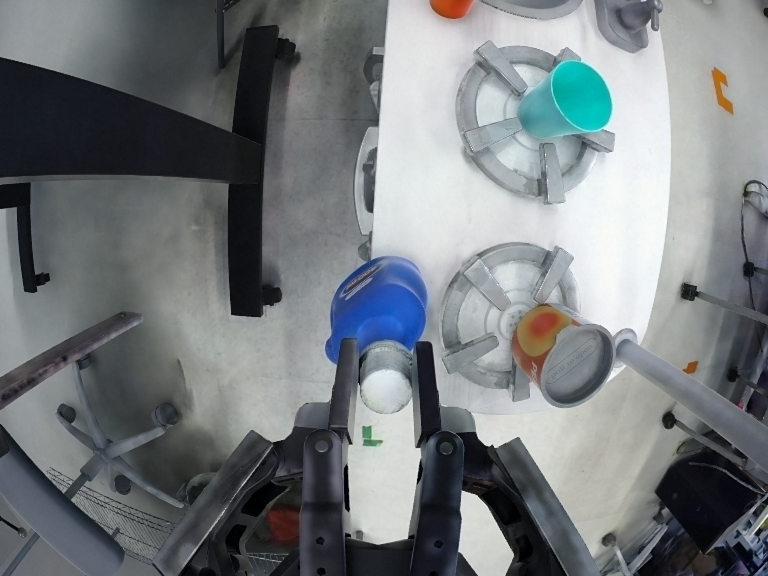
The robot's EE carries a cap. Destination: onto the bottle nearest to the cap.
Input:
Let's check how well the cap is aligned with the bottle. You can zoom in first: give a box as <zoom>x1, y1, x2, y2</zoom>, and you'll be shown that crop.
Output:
<zoom>310, 310, 410, 410</zoom>
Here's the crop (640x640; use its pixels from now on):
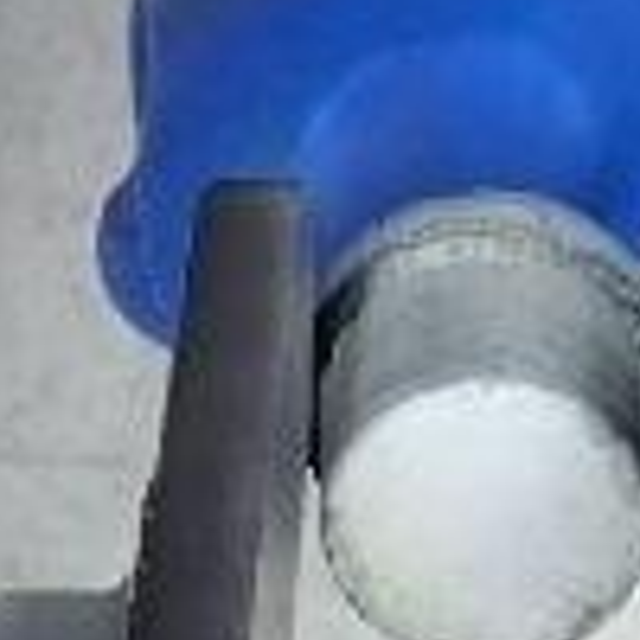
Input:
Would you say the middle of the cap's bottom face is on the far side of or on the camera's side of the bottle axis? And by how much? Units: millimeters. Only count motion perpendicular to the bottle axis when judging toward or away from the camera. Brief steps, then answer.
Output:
Leading end at (484, 360), bottle at (412, 244)
Gap along the axis ≈ 20.5 mm
Pushed straight on, it lands at (477, 237)
Its miss has a component of 5.6 px towards the camera
Scale that way ≈ 11.72 px/mm
Offset = 5.6 / 11.72 = 0.5 mm
Final answer: camera's side, 0.5 mm
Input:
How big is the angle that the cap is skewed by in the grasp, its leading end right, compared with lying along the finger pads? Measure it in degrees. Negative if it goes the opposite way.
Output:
-1
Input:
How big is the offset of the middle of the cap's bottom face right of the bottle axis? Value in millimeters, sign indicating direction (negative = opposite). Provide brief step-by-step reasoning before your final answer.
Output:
Leading end at (484, 360), bottle at (412, 244)
Gap along the axis ≈ 20.5 mm
Pushed straight on, it lands at (477, 237)
Its miss has a component of 64.5 px right
Scale that way ≈ 12.95 px/mm
Offset = 64.5 / 12.95 = 5.0 mm
Final answer: +5.0
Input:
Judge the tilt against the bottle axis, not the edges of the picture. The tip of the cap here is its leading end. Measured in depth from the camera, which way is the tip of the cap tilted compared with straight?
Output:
Away from the camera
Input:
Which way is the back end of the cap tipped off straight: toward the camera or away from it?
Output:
The back end is tipped toward the camera.
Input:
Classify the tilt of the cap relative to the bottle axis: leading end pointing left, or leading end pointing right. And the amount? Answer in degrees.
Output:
right, 1°
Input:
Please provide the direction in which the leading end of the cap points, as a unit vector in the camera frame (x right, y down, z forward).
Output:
[0.00, -0.18, 0.98]
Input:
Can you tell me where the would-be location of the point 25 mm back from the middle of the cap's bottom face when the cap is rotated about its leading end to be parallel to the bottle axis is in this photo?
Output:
(495, 557)
